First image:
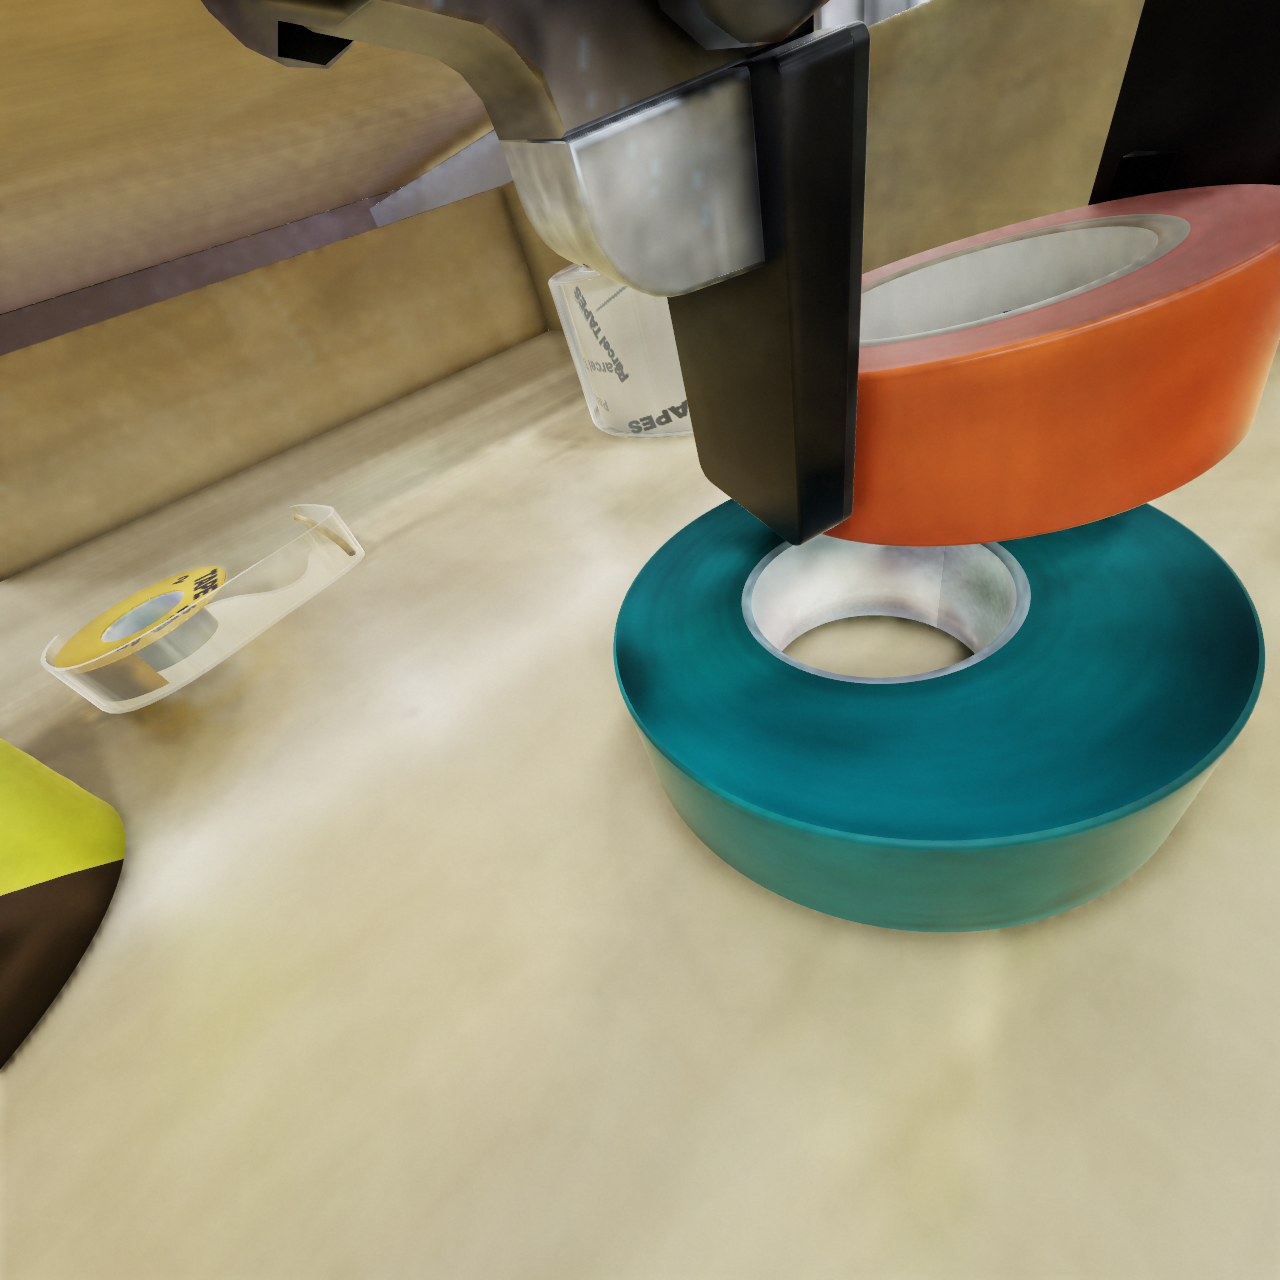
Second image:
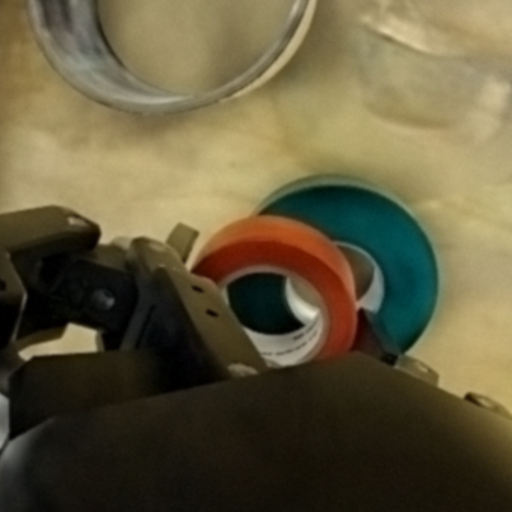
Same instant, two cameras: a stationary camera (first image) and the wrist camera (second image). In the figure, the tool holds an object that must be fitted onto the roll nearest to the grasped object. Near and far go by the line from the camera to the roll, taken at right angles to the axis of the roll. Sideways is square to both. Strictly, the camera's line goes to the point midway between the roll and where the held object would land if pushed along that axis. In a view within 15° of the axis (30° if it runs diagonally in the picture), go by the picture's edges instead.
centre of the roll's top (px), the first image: [872, 584]
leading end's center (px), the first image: [965, 438]
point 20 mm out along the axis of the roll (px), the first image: [873, 440]
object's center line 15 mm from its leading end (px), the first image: [966, 316]
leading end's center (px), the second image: [271, 291]
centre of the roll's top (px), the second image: [333, 290]
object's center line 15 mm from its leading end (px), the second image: [267, 315]
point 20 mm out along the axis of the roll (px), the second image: [334, 316]
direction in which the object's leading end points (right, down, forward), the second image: [0.01, -0.46, 0.89]
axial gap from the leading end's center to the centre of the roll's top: 11 mm
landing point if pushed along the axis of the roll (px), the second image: [274, 279]
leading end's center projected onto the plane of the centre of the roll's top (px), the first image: [957, 510]

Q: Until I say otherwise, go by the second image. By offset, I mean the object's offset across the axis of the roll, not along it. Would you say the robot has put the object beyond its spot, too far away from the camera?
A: No

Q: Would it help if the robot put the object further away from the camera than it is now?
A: Yes

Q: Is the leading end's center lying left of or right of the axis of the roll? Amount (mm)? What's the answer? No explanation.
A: left, 20 mm

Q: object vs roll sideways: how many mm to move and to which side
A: 20 mm, right

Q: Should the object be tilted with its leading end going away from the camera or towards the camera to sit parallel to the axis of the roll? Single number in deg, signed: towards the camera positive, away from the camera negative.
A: -5

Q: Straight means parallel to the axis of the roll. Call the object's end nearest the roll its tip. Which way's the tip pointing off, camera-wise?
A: Toward the camera.

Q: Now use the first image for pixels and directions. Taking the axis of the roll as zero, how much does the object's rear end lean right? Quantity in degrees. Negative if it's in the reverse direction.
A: -5

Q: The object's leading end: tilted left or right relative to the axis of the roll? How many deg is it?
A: right, 5°
